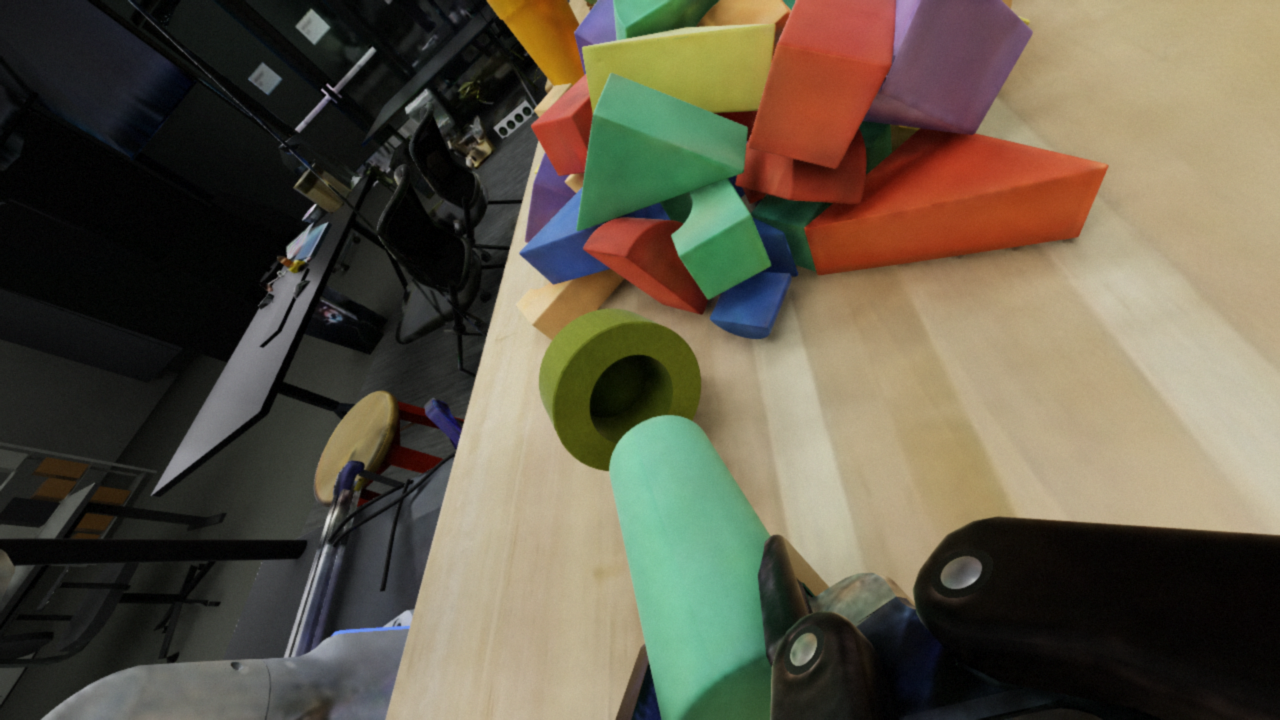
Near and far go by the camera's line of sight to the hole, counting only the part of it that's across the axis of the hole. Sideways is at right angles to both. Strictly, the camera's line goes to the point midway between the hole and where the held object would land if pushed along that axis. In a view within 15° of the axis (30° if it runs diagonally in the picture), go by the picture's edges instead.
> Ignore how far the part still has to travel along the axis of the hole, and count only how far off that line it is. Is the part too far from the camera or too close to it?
Too far from the camera, by 2 mm.

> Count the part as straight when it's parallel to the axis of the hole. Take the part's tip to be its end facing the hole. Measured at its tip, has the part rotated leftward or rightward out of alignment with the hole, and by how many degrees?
Rightward, 12°

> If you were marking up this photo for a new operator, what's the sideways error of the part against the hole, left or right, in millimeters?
Left, 8 mm

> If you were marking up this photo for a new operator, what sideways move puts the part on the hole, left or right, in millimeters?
Right, 8 mm

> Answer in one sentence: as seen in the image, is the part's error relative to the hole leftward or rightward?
Its error is leftward.
